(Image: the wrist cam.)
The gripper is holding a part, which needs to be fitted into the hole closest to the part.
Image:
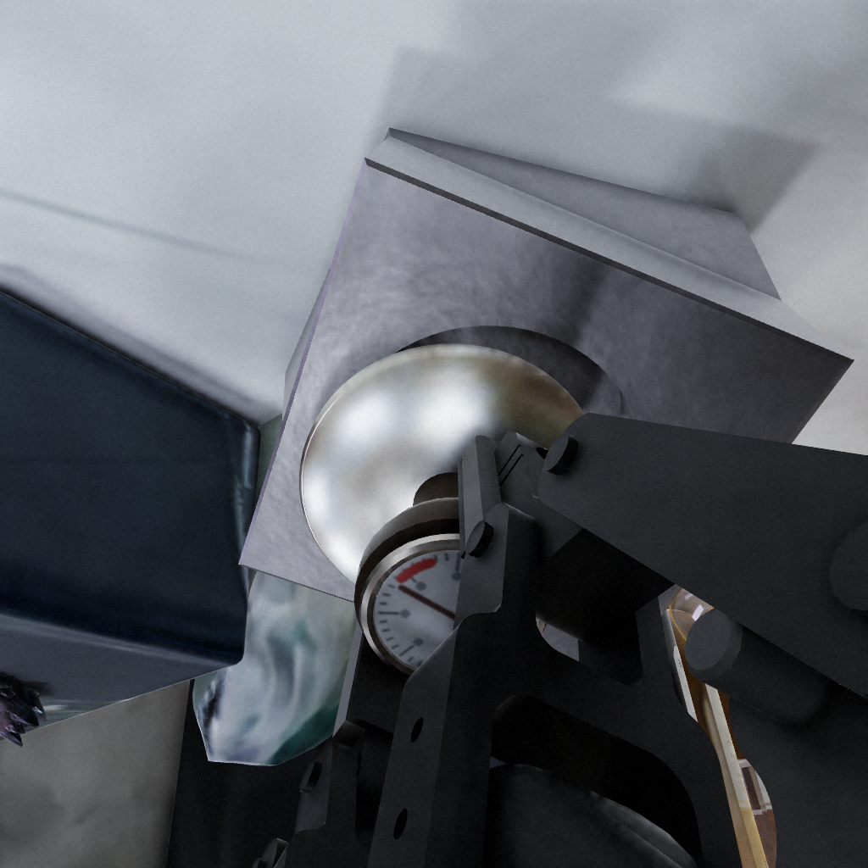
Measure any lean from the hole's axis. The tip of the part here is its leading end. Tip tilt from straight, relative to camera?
5° away from the camera.
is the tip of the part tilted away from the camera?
yes
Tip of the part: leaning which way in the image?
Left
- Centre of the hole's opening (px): (486, 469)
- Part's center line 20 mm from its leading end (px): (451, 533)
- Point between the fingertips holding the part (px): (459, 561)
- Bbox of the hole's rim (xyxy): [336, 326, 641, 585]
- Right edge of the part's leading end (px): (601, 491)
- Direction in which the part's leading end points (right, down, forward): [0.02, -0.40, 0.91]
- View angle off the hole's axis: 32°
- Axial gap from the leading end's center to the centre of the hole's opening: 9.3 mm
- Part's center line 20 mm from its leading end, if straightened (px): (446, 539)
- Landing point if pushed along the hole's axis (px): (452, 468)
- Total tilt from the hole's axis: 6°
